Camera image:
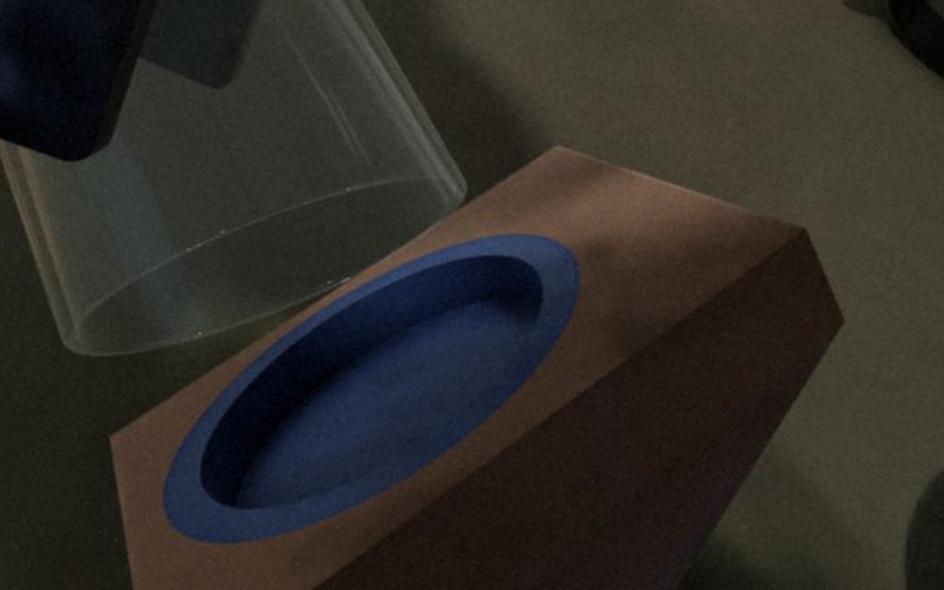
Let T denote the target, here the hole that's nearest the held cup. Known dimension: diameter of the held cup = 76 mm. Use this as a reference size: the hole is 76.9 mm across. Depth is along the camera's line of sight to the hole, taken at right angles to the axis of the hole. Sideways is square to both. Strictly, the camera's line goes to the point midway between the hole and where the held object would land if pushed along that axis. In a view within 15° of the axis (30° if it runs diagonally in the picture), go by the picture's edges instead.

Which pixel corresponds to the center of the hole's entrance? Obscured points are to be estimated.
x=372, y=368
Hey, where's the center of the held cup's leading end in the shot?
x=274, y=256
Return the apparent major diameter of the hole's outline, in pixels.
398 px
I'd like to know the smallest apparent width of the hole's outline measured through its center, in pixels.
153 px
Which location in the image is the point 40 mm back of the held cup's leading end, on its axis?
x=178, y=47
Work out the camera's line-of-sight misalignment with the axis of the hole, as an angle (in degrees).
67 degrees
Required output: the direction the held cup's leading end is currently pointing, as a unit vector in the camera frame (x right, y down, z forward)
[0.28, 0.88, 0.37]
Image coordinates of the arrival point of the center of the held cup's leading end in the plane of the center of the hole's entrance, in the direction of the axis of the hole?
x=361, y=379
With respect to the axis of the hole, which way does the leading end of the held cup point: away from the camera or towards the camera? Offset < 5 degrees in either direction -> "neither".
neither
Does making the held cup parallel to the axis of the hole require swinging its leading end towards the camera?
No
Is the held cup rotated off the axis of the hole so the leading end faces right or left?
Left
